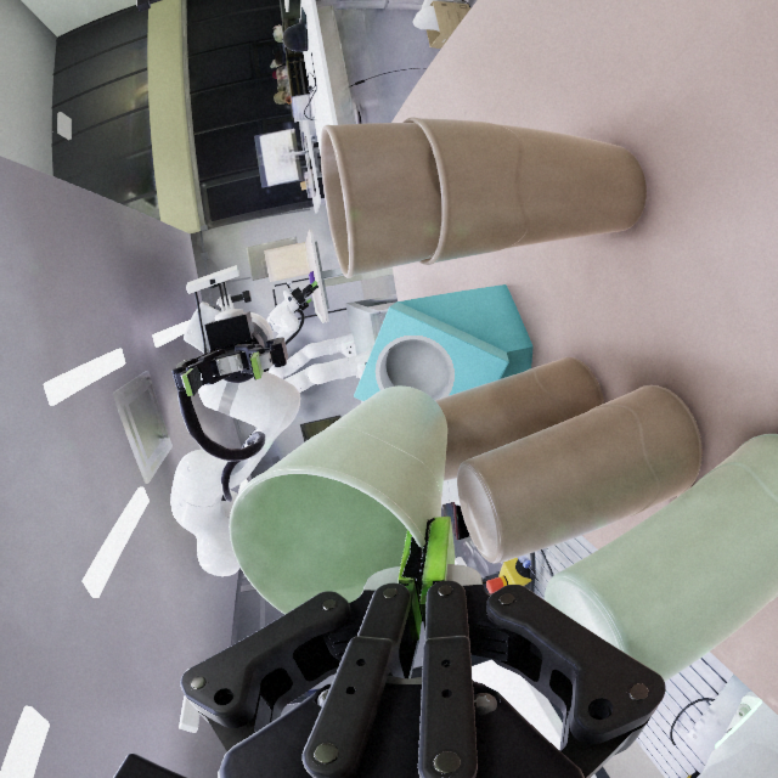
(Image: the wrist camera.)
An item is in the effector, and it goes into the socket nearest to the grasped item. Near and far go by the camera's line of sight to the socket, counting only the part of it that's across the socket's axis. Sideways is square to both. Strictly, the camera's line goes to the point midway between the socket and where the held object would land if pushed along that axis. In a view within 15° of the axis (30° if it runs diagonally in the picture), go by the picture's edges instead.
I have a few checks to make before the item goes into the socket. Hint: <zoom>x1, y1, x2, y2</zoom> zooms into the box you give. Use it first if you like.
<zoom>200, 210, 630, 640</zoom>
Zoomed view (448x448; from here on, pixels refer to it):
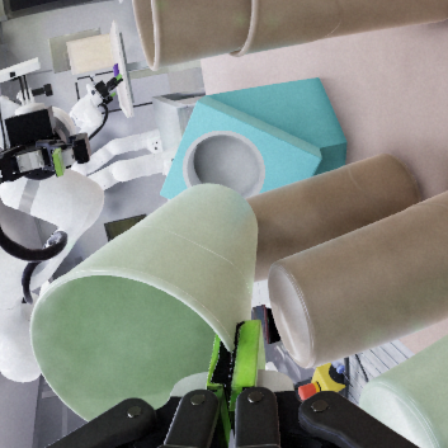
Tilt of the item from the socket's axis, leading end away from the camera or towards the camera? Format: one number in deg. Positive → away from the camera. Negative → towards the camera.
+3
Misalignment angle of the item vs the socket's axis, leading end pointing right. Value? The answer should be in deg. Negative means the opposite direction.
+2
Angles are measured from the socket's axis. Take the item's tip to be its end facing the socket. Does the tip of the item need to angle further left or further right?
Further left
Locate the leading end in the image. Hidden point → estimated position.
(211, 227)
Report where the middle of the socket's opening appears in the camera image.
(223, 171)
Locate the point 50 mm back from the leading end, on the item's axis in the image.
(195, 256)
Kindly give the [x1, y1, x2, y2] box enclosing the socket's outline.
[187, 135, 260, 205]
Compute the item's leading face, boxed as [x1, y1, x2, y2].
[167, 182, 257, 269]
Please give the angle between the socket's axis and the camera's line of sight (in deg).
19°
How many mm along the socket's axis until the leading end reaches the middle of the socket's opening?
Unclear at this size: about 81 to 123 mm. A closer look would help.
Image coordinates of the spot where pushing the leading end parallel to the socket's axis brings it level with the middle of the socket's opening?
(233, 177)
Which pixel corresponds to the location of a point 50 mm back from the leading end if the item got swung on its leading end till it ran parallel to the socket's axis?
(196, 261)
